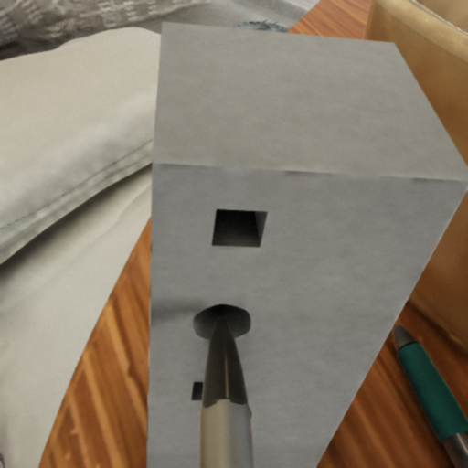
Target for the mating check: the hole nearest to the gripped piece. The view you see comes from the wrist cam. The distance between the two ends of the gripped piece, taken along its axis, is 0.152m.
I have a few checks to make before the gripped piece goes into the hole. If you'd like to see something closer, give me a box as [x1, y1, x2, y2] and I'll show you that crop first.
[100, 170, 380, 450]
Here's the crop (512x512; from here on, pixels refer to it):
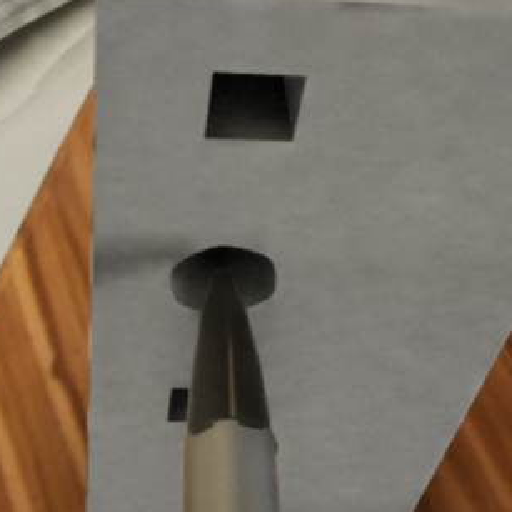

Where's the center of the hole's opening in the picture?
[223, 281]

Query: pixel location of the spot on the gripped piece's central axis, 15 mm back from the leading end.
[227, 408]

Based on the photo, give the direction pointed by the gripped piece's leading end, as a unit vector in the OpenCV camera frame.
[-0.05, -0.70, 0.71]

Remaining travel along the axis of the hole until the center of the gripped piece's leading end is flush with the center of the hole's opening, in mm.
3.3 mm

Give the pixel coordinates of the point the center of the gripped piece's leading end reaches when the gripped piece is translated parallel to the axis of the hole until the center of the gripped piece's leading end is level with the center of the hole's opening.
[220, 245]

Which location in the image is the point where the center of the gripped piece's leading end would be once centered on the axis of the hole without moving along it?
[225, 307]

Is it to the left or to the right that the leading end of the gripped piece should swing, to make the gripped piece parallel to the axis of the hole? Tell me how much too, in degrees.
Left, 1 deg

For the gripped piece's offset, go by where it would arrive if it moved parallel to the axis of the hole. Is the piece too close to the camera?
Yes.

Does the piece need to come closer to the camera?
No.

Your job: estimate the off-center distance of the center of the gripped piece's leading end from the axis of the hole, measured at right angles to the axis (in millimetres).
6.3 mm
